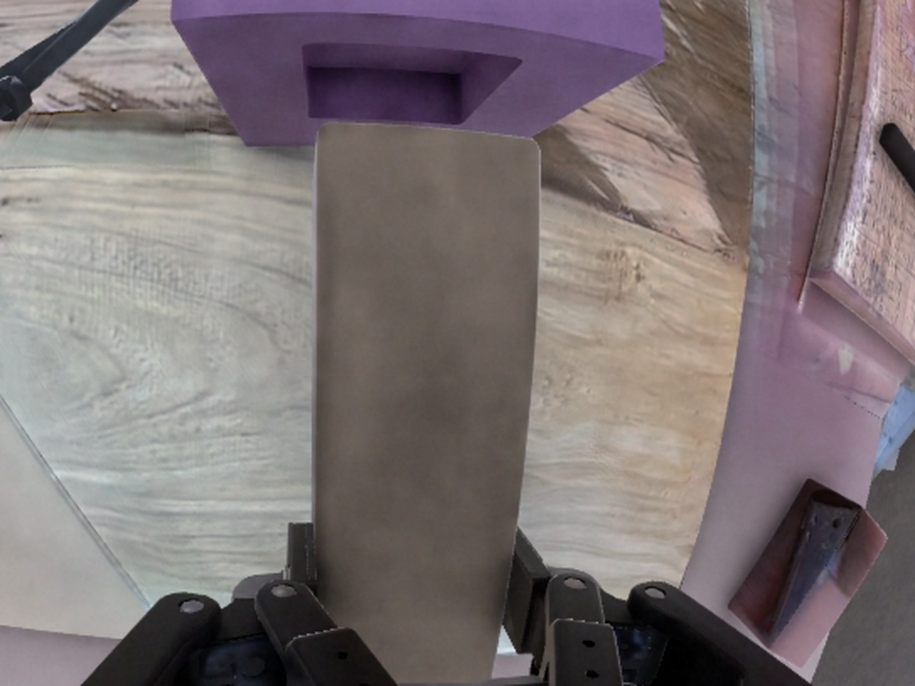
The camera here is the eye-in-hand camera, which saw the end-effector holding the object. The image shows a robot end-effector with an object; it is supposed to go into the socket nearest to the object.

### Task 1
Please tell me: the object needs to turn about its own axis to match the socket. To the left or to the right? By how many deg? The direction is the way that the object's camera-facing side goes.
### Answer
1 degree left
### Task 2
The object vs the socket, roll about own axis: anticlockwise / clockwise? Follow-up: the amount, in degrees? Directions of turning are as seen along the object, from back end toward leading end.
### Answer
1 degree clockwise
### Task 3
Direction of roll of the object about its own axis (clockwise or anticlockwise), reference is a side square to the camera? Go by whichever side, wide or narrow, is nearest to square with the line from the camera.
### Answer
clockwise
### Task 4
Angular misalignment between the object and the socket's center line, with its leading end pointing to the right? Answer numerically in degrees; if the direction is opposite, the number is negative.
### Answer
0
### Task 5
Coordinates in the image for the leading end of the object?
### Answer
[408, 155]
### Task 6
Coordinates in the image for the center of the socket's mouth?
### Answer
[397, 90]
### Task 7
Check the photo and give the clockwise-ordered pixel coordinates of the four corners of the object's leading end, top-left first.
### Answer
[319, 119], [541, 137], [465, 181], [313, 174]
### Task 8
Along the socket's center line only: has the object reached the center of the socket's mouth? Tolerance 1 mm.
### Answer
no
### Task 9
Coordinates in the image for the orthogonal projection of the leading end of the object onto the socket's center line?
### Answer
[398, 157]
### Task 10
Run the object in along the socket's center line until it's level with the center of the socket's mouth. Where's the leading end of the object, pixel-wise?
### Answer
[407, 87]
